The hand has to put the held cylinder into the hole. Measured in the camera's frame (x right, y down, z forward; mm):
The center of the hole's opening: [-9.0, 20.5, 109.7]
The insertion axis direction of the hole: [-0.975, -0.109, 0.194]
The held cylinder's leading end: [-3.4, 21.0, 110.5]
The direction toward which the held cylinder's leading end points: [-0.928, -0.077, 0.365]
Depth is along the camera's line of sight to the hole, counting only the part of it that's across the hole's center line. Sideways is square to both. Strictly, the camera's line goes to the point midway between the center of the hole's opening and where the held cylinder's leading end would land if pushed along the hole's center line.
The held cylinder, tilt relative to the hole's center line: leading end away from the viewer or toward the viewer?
away

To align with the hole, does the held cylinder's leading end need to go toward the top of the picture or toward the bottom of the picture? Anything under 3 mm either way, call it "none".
none

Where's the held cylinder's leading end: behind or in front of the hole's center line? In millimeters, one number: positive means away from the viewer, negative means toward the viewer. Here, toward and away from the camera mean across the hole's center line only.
1.9
